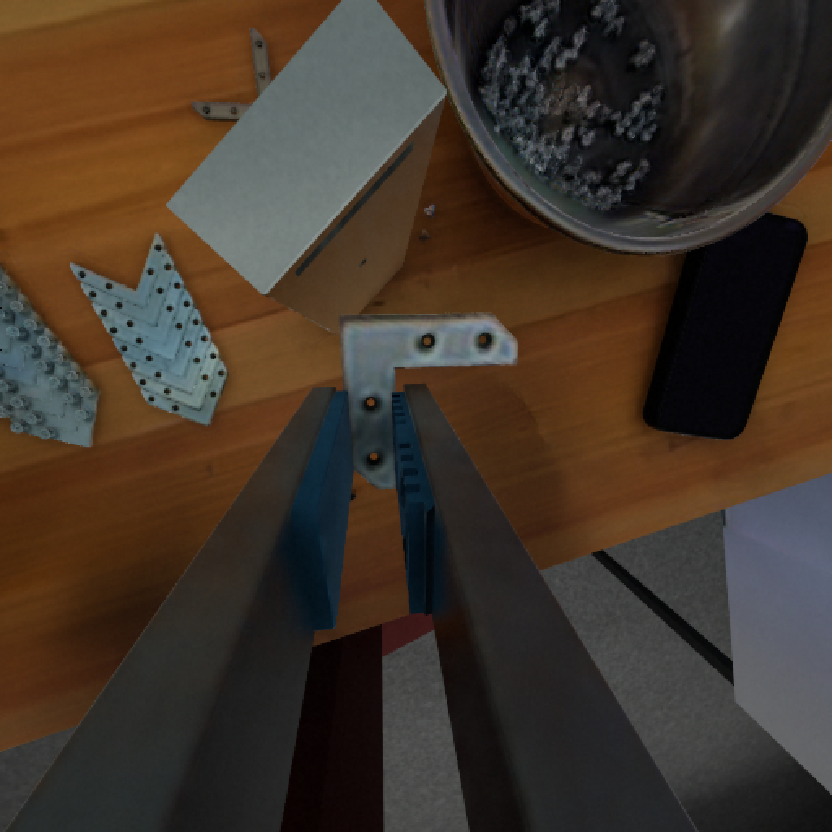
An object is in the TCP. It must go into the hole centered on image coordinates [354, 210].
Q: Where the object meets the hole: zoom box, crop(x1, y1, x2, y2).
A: crop(50, 90, 480, 520)
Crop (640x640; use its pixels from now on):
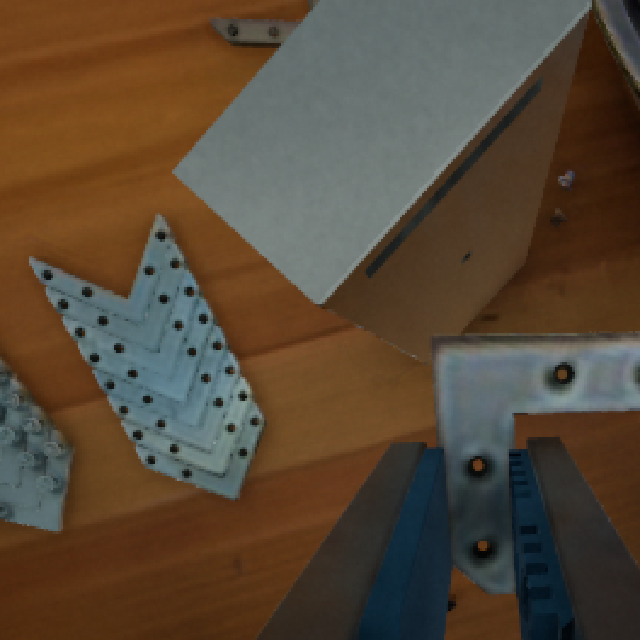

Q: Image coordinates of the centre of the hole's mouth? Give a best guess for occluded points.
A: x=453, y=180

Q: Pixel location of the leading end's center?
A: x=429, y=335

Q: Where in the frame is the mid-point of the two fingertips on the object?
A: x=480, y=501

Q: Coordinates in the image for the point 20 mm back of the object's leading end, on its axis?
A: x=520, y=420

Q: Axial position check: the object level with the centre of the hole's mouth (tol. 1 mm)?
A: no

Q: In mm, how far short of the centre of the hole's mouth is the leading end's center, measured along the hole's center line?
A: 13.7 mm

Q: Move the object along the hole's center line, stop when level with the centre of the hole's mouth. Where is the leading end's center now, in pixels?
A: x=362, y=271

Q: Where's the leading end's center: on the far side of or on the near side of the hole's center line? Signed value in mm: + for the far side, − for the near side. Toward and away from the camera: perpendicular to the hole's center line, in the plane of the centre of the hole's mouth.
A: -5.1

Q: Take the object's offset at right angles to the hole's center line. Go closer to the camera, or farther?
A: Farther.
